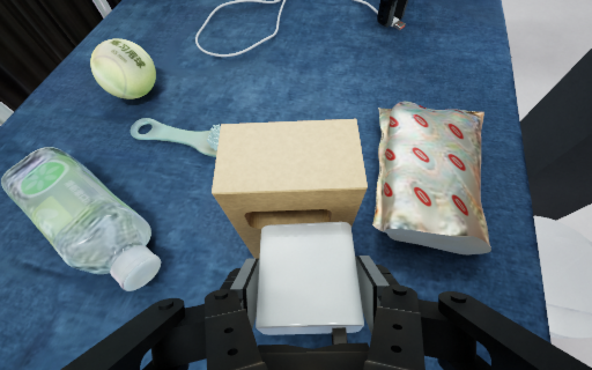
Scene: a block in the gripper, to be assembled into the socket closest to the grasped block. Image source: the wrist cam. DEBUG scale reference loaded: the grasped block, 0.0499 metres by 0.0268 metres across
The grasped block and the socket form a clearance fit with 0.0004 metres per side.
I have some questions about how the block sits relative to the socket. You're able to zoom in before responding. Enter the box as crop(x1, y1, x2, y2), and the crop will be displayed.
crop(190, 120, 440, 370)
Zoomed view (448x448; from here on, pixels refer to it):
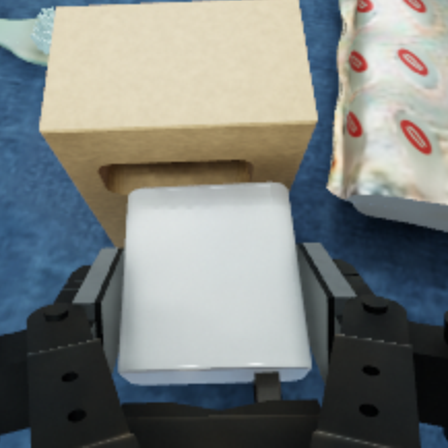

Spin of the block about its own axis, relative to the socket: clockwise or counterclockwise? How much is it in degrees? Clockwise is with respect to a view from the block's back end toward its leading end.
Counterclockwise, 2 degrees

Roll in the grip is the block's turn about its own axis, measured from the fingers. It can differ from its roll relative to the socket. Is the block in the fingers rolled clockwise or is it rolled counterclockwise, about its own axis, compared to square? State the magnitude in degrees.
Counterclockwise, 2 degrees

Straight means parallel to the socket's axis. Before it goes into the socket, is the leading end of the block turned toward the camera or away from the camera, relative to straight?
away

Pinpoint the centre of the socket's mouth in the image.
(176, 178)

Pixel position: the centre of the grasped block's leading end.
(208, 202)

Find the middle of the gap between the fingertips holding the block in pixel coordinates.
(211, 282)

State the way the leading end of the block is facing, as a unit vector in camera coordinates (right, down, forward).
[-0.02, -0.82, 0.57]

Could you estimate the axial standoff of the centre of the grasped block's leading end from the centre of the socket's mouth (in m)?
0.0093 m

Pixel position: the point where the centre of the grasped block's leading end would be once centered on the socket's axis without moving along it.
(177, 205)

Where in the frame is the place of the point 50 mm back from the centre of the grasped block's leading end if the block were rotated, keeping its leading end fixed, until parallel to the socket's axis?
(215, 375)

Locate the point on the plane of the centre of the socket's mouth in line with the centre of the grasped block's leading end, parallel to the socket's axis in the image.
(207, 175)
